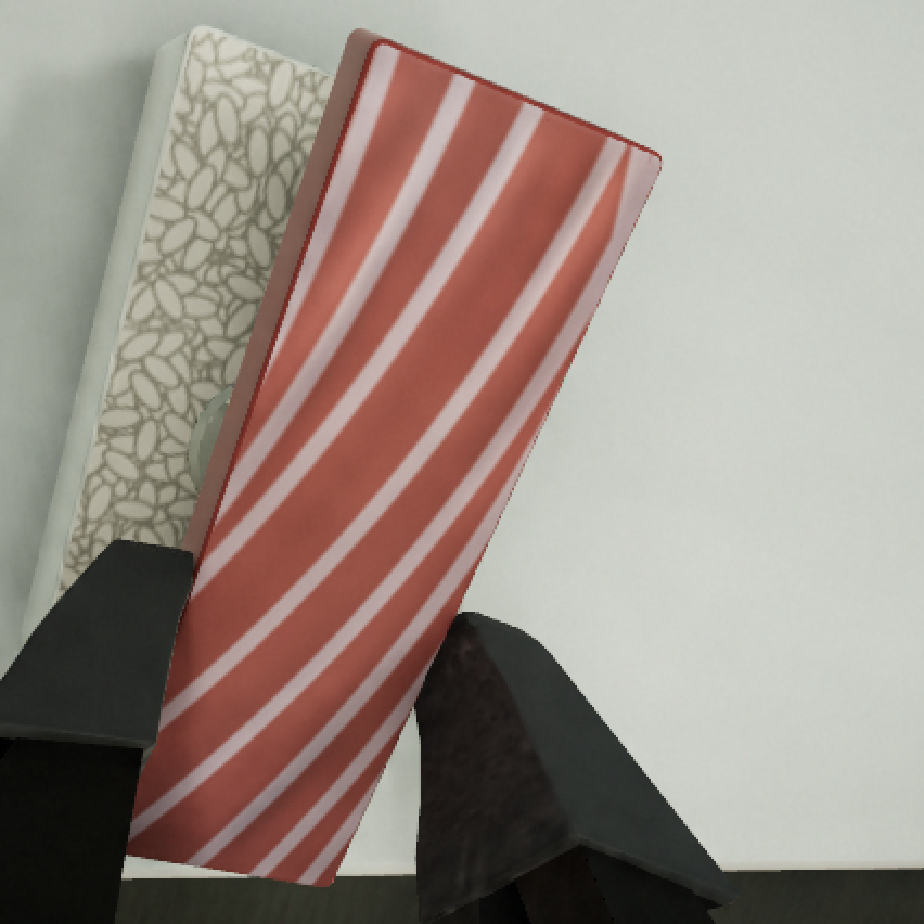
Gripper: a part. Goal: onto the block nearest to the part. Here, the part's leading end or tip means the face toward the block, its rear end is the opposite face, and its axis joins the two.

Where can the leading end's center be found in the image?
(331, 500)
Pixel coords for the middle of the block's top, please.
(268, 456)
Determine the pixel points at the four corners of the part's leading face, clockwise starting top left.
(350, 23), (626, 127), (318, 832), (100, 792)
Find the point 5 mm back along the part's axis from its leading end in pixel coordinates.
(341, 522)
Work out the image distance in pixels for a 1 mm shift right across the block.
9.8
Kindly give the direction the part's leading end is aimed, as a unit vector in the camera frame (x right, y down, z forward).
[-0.13, -0.51, 0.85]
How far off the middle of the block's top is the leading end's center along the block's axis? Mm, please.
10.0 mm
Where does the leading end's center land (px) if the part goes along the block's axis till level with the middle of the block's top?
(305, 475)
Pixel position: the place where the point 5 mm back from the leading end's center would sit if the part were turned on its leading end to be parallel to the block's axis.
(346, 513)
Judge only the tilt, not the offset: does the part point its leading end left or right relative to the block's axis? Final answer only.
Right
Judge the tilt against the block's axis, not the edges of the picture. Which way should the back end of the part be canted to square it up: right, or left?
It should be canted right.
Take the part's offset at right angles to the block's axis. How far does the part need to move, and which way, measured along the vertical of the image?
2.1 mm toward the top
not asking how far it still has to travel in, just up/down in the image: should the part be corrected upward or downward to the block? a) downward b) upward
b
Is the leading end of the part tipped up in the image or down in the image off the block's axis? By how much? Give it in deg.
Up, 10°
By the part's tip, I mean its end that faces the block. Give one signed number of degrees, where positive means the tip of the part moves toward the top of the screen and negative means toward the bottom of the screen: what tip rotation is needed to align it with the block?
-10
